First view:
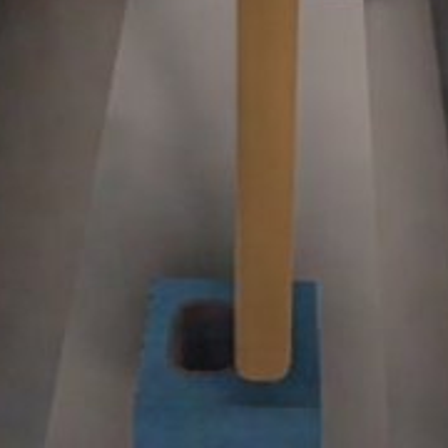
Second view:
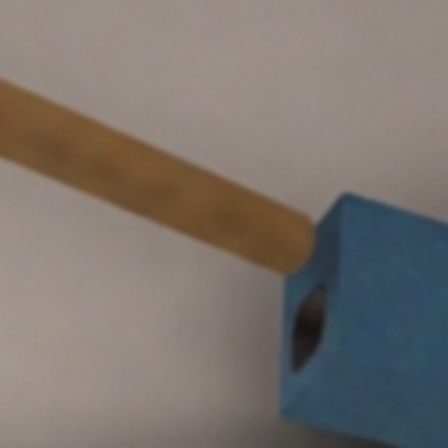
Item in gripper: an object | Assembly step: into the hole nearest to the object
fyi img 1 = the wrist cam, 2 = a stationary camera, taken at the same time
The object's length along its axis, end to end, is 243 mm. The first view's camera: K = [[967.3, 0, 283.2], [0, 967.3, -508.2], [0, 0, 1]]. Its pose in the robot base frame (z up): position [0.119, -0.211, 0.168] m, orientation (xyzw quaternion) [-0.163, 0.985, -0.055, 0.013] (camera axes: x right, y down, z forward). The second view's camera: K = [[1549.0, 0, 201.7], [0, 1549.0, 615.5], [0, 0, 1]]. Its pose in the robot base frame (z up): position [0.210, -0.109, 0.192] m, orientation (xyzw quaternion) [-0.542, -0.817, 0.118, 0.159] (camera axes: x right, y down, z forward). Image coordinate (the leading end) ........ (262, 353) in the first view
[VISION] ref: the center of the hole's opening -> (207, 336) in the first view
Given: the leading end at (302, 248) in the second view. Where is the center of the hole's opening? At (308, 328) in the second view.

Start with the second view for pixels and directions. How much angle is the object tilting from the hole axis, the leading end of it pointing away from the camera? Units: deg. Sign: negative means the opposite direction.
7
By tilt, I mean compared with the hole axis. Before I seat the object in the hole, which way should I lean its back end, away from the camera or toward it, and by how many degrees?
Away from the camera, by 7 degrees.
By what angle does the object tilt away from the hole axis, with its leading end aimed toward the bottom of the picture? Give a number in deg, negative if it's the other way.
6
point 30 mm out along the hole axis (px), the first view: (206, 135)
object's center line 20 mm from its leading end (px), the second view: (163, 188)
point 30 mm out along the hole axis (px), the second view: (82, 266)
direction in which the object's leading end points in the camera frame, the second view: [0.85, 0.25, 0.46]
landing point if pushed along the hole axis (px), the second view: (327, 256)
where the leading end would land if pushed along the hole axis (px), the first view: (262, 377)
